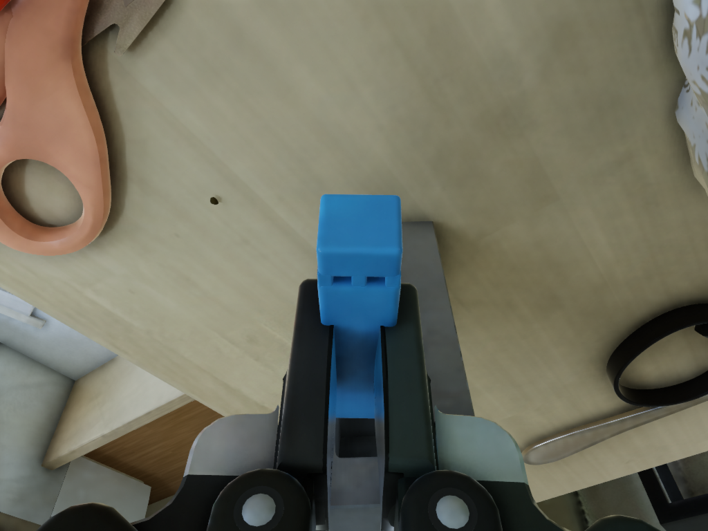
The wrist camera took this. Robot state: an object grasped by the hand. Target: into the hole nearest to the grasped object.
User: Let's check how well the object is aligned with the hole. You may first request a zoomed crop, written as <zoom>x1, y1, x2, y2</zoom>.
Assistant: <zoom>220, 250, 500, 530</zoom>
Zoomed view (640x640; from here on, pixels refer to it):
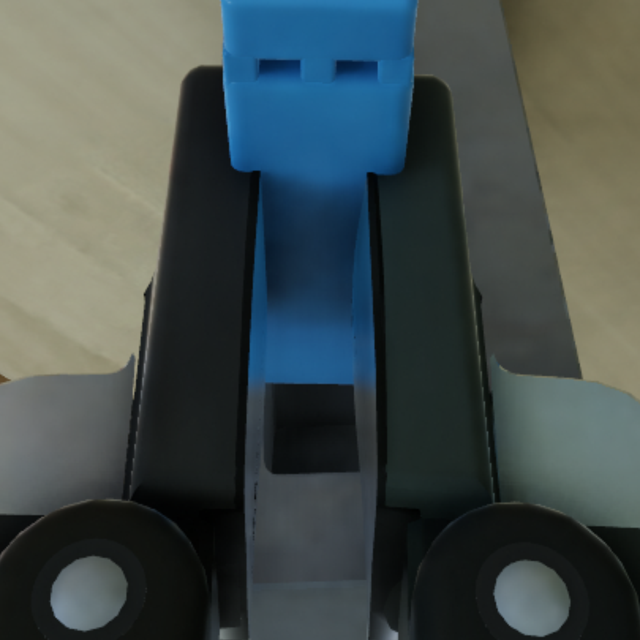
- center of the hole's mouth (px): x=342, y=402
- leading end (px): x=316, y=334
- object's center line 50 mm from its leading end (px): x=323, y=37
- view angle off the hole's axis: 30°
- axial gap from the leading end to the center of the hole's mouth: 12.9 mm
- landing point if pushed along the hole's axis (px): x=317, y=401
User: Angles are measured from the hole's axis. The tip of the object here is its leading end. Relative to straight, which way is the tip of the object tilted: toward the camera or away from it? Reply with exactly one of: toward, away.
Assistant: away
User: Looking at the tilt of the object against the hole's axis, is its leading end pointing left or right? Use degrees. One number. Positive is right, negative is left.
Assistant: -1
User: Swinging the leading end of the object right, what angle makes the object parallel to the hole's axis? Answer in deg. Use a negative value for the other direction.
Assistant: +1
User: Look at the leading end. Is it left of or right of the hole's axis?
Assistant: left
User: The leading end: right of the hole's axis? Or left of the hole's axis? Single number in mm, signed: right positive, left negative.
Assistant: -2.7
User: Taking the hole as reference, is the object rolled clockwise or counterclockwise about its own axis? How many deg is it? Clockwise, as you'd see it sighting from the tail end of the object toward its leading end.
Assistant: clockwise, 3°
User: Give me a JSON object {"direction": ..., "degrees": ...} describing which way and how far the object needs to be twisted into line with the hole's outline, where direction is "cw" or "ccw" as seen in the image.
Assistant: {"direction": "ccw", "degrees": 3}
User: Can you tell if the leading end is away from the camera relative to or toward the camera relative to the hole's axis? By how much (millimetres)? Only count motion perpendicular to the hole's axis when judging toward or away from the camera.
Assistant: away, 0.1 mm
